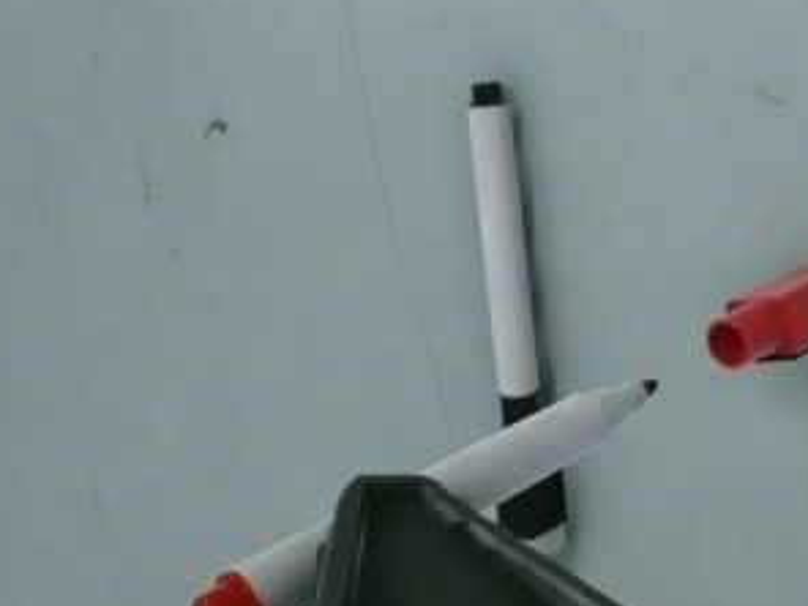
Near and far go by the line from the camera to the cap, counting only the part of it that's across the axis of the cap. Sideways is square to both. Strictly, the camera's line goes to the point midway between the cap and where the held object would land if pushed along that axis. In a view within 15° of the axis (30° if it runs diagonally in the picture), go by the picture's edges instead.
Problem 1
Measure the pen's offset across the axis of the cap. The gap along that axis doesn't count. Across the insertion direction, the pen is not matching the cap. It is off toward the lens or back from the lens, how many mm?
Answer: Back from the lens, 10 mm.
